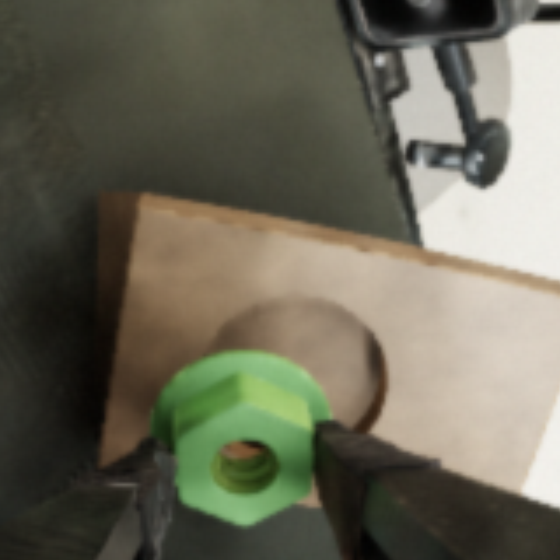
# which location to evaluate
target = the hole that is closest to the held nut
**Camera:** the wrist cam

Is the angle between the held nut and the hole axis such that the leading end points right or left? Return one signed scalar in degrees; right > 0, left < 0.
-1

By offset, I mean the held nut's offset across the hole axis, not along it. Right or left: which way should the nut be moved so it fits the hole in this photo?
right

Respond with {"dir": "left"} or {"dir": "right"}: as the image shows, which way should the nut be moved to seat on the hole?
{"dir": "right"}

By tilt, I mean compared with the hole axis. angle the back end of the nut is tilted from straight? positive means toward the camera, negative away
-7°

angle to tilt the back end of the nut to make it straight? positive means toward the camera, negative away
+7°
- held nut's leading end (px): [240, 428]
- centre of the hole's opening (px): [293, 387]
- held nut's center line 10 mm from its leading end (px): [243, 458]
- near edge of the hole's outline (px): [280, 296]
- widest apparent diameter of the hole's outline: 191 px
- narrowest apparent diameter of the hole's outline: 173 px
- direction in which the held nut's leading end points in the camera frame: [-0.04, -0.52, 0.85]
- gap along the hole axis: 16 mm
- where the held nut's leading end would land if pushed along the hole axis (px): [237, 392]
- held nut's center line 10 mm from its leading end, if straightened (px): [242, 453]
